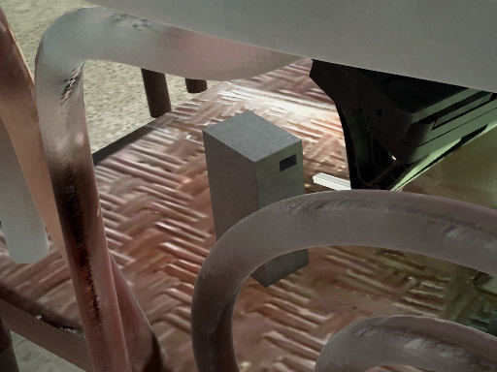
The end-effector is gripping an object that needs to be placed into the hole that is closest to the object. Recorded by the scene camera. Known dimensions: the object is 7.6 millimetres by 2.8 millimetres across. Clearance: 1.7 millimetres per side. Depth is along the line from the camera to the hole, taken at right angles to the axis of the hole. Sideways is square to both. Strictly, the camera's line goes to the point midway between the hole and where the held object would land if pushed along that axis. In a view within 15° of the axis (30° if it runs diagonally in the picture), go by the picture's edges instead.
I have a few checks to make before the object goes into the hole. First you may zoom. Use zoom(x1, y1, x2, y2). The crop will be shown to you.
zoom(270, 130, 370, 230)
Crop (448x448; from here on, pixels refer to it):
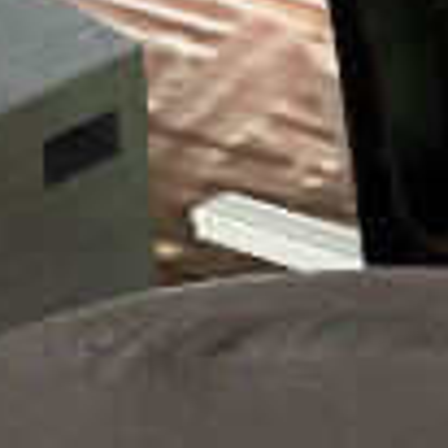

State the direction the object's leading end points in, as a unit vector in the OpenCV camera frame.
[-0.58, -0.22, 0.78]

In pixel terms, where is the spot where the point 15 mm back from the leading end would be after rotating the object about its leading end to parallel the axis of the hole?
[302, 268]

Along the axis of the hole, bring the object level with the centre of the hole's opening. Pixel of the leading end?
[106, 152]

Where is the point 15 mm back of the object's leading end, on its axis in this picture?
[301, 242]

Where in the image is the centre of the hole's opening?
[81, 147]

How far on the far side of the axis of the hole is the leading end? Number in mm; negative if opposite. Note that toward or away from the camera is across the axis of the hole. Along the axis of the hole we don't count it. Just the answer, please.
3.9

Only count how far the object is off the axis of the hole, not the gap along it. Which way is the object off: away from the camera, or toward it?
away

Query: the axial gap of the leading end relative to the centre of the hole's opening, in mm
17.7

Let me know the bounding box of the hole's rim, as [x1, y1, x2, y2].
[41, 105, 120, 189]

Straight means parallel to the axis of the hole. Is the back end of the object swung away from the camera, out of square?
No

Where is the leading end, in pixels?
[210, 213]

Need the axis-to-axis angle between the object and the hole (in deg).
12
